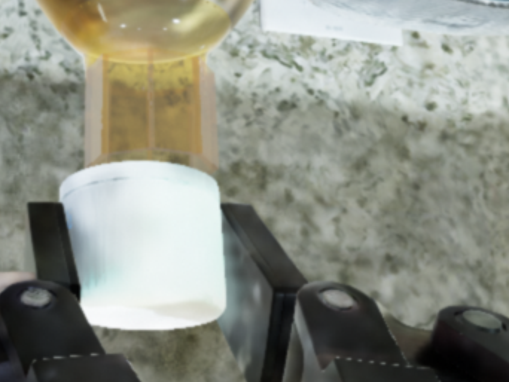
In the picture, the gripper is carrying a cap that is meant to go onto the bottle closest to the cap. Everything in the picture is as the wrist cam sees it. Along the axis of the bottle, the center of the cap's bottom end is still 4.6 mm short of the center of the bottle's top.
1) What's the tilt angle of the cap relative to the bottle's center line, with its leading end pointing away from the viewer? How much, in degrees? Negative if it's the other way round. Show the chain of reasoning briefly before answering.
If it were straight, the cap would be seen about 74° from end-on
It's seen about 68° from end-on
Its rear end leans 74 - 68 = 6° toward the viewer, so its leading end points away from the viewer
Final answer: 6
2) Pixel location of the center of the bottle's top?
(150, 169)
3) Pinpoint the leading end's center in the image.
(137, 191)
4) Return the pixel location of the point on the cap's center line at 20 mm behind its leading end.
(138, 288)
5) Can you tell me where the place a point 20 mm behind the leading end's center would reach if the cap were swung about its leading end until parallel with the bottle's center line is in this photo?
(139, 291)
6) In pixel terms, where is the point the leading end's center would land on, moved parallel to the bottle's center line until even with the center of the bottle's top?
(137, 169)
